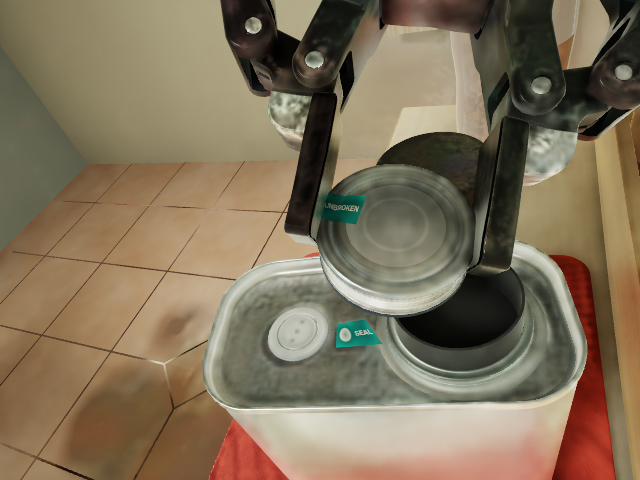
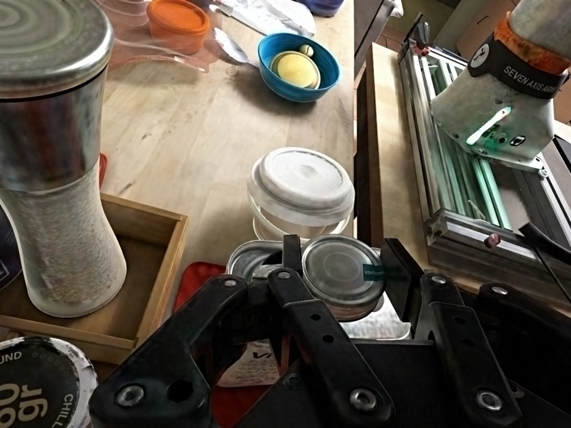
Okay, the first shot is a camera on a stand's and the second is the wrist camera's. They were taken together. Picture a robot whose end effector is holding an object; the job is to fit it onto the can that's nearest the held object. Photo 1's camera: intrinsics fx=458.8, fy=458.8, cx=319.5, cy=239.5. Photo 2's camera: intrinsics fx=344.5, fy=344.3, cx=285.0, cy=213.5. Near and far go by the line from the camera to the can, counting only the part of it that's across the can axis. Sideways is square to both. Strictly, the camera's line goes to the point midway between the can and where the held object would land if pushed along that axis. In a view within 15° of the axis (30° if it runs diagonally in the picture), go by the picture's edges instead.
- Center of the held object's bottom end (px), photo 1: (392, 248)
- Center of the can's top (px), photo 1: (454, 293)
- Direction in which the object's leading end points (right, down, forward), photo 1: [0.08, 0.53, 0.84]
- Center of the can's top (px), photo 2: (294, 282)
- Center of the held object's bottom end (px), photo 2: (336, 282)
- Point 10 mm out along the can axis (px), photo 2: (300, 273)
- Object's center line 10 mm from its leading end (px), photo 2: (340, 270)
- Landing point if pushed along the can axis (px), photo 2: (323, 294)
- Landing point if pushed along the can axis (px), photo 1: (399, 280)

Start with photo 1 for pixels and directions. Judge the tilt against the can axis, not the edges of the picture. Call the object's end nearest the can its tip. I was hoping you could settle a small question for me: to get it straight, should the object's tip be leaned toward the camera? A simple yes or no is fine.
Yes

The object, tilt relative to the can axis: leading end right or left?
Left

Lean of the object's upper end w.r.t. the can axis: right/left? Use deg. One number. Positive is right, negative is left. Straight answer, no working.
10.1

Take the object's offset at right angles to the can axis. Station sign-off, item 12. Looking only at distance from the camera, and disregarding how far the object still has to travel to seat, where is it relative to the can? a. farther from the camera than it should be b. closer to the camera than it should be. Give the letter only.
a

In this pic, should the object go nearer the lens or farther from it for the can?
Nearer
